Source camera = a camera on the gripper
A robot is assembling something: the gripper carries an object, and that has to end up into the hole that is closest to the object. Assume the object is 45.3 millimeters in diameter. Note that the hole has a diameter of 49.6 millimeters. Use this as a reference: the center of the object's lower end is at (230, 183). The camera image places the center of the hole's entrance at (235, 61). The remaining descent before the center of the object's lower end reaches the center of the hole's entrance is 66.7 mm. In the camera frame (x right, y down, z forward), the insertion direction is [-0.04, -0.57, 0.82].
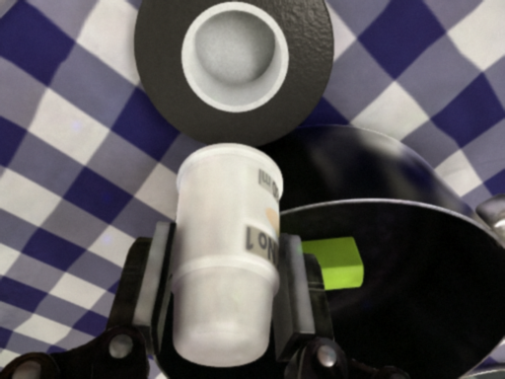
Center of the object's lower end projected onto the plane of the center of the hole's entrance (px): (231, 120)
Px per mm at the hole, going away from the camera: 1.9
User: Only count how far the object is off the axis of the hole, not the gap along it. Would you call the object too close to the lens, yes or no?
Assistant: No
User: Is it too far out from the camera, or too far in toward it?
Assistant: Too far out from the camera, 33.7 mm.
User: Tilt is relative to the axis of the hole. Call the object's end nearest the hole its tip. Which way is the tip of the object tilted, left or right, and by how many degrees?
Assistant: Right, 2 degrees
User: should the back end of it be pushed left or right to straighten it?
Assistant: right
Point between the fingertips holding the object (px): (227, 238)
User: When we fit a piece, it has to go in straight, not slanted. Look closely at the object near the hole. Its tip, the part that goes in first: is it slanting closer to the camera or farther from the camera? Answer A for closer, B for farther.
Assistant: A
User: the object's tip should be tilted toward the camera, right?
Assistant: no
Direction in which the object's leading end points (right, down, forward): [0.00, -0.71, 0.70]
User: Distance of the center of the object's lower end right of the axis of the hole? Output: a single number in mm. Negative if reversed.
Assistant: -2.0
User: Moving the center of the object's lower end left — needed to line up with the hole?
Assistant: No
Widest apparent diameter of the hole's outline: 96 px
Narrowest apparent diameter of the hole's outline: 92 px
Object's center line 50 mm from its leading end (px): (224, 288)
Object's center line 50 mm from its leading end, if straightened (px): (228, 271)
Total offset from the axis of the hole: 33.8 mm
